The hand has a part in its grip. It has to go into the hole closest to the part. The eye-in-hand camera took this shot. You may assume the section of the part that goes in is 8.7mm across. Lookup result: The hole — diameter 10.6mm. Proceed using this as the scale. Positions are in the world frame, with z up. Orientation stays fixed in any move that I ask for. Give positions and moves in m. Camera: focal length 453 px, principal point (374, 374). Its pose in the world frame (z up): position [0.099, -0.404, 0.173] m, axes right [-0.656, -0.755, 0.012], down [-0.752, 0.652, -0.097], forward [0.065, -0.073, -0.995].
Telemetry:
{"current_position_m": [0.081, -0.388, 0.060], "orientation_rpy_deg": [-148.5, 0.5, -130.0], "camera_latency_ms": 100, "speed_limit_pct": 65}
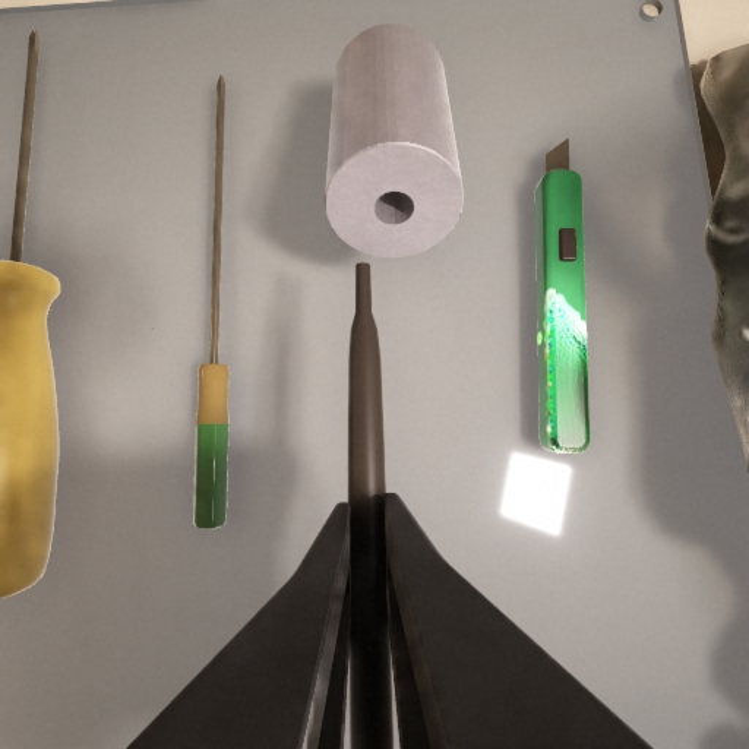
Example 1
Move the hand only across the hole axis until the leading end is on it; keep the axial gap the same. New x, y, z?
[0.078, -0.396, 0.067]
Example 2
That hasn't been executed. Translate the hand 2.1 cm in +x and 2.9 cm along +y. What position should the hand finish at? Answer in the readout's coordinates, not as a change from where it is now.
[0.102, -0.359, 0.060]
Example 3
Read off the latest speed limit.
65%
